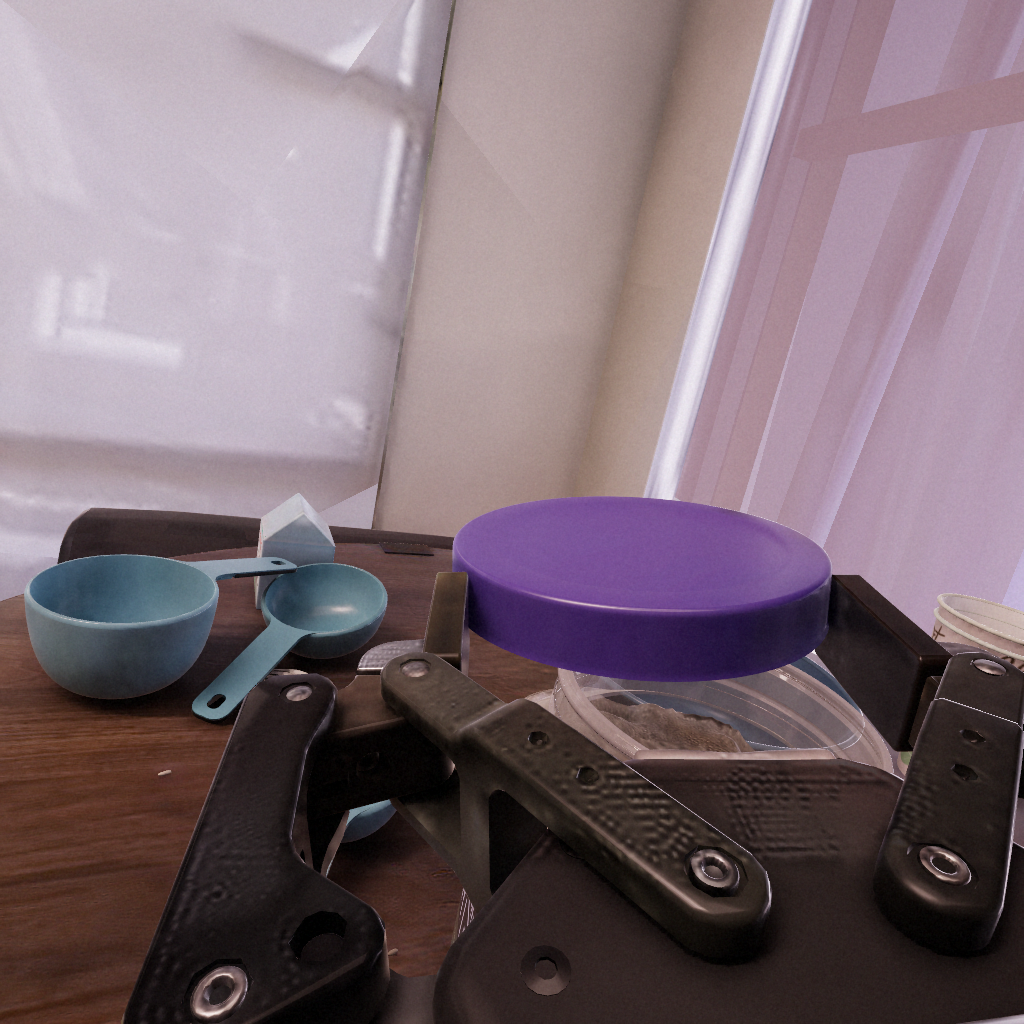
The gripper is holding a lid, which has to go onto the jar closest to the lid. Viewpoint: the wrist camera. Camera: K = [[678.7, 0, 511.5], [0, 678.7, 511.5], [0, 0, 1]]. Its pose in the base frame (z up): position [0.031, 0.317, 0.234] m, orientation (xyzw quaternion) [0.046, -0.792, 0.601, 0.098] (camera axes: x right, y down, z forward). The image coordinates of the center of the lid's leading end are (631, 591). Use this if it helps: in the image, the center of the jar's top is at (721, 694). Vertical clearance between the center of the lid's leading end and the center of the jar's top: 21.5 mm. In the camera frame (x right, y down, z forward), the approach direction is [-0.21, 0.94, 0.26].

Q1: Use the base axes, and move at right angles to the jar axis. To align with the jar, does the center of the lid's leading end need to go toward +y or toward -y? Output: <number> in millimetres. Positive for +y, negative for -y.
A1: +6.4
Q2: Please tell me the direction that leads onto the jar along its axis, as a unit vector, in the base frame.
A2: [0.00, 0.00, -1.00]
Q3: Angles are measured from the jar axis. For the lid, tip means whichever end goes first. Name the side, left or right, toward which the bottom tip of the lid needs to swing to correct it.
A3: left
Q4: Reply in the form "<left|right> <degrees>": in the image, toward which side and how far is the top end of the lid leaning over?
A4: left 11.0
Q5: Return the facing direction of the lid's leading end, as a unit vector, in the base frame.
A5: [-0.20, 0.01, -0.98]
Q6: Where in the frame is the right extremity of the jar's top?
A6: (895, 755)
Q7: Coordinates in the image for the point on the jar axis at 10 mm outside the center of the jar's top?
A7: (732, 660)
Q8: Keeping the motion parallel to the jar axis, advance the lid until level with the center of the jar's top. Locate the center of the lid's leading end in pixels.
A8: (611, 663)
